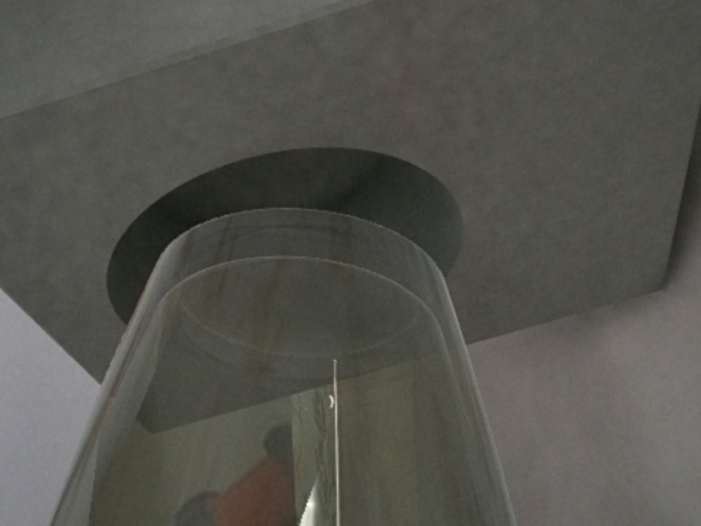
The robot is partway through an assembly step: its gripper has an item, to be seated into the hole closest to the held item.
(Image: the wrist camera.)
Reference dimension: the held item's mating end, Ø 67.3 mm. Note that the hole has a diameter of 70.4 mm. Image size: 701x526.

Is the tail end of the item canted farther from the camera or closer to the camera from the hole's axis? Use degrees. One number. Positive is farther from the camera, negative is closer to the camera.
0
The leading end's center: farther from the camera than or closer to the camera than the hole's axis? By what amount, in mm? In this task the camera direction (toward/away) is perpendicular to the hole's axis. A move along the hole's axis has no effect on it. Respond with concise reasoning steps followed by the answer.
Leading end at (299,291), hole at (289,271)
Gap along the axis ≈ 7.0 mm
Pushed straight in, it lands at (292,261)
Its miss has a component of 9.8 px closer to the camera
Scale that way ≈ 2.89 px/mm
Offset = 9.8 / 2.89 = 3.4 mm
Answer: Closer, 3.4 mm
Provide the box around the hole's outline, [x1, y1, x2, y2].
[107, 147, 462, 362]
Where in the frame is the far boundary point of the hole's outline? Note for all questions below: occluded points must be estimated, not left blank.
(307,355)
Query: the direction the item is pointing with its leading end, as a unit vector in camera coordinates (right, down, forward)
[0.07, -0.72, 0.69]
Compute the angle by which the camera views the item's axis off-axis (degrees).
59°
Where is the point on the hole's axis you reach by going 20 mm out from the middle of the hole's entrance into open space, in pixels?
(308,365)
